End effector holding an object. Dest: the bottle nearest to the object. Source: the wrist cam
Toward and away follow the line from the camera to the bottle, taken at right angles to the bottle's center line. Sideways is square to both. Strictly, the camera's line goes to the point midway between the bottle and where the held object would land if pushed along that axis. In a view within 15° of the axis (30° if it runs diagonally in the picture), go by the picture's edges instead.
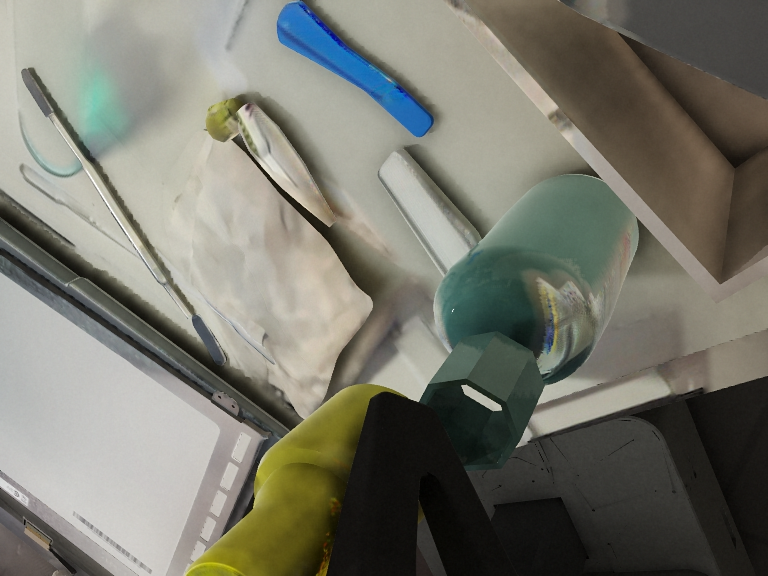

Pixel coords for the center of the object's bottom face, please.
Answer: (385, 446)
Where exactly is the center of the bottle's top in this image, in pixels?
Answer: (465, 426)
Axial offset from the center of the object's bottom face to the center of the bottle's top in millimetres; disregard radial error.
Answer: 13 mm
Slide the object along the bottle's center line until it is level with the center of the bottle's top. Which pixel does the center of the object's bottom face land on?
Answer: (410, 412)
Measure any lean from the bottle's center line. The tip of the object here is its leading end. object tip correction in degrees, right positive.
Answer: -6
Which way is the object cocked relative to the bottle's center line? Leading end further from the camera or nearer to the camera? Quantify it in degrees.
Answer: Further, 3°
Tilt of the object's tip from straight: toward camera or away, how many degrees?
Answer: Away, 3°
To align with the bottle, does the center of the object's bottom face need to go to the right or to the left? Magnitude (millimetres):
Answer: Right, 11 mm
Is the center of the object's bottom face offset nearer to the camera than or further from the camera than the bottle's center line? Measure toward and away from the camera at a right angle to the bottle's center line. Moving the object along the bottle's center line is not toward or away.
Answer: Further
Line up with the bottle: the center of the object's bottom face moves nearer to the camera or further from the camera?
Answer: Nearer
